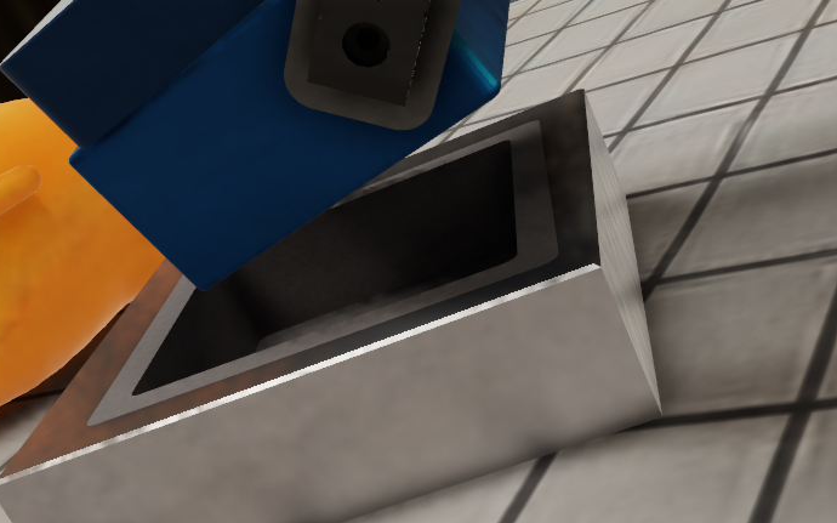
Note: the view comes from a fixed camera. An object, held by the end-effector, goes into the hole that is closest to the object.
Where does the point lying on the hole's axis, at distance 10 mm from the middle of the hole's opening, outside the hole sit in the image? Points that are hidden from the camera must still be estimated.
[318, 208]

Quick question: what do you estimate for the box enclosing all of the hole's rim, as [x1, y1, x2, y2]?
[116, 133, 523, 406]

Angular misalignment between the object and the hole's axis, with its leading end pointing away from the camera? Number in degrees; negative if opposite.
3

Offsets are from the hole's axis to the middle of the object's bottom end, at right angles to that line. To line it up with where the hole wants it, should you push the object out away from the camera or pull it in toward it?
Pull in

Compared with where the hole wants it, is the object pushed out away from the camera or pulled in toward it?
Pushed out

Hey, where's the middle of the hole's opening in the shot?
[341, 255]

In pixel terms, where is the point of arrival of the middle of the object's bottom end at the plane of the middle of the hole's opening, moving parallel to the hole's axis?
[416, 217]

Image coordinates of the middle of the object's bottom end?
[369, 116]

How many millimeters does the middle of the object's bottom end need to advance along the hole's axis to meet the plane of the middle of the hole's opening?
21.0 mm

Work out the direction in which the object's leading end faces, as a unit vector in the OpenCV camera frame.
[0.63, 0.68, 0.38]

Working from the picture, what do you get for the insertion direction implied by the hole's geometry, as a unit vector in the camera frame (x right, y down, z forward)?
[0.39, 0.86, 0.34]

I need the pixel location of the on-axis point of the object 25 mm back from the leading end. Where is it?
[275, 10]

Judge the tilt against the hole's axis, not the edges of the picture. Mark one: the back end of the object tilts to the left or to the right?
left

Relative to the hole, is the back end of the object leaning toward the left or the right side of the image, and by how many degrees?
Toward the left side, 17 degrees

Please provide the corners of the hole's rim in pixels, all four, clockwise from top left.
[218, 252], [523, 133], [514, 259], [116, 406]

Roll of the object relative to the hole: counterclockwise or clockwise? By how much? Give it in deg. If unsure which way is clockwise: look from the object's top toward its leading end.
clockwise, 8°
